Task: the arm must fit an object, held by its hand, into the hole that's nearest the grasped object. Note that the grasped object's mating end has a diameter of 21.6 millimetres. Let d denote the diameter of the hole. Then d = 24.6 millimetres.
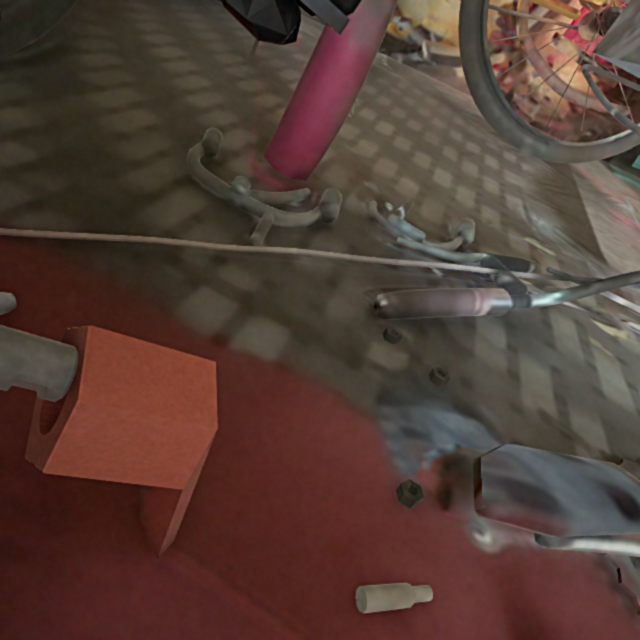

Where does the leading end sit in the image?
[67, 374]

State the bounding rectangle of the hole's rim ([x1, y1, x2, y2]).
[39, 353, 72, 435]

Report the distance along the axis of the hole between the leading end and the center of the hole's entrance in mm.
0.7 mm

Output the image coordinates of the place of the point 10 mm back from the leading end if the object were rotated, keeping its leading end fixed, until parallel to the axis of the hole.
[29, 365]

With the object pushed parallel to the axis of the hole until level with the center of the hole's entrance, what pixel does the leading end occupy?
[69, 375]

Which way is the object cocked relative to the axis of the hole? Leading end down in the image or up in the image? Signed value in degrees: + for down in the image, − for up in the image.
+1

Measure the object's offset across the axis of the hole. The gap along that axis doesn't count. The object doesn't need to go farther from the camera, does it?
Yes, it does.
